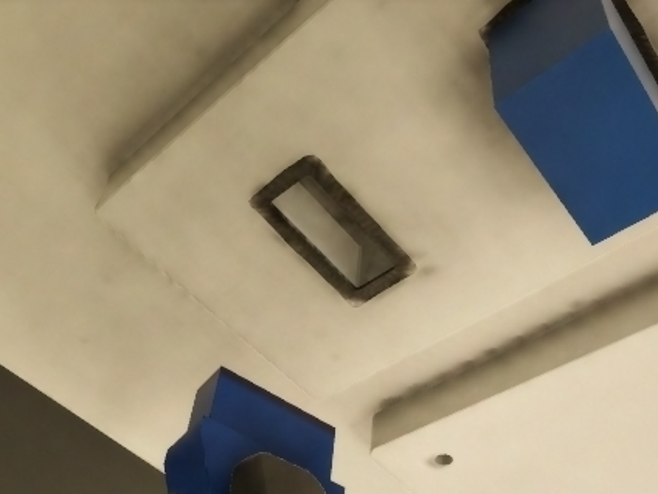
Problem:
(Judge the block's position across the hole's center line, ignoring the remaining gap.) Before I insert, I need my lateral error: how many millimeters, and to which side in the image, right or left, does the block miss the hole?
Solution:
5.5 mm, left

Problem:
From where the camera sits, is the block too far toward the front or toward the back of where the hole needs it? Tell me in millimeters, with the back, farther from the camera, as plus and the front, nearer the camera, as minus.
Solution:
+12.0 mm

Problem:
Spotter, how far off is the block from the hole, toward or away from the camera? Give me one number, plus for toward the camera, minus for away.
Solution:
-12.0 mm

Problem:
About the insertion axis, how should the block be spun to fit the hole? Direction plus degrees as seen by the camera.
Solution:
CW 12°
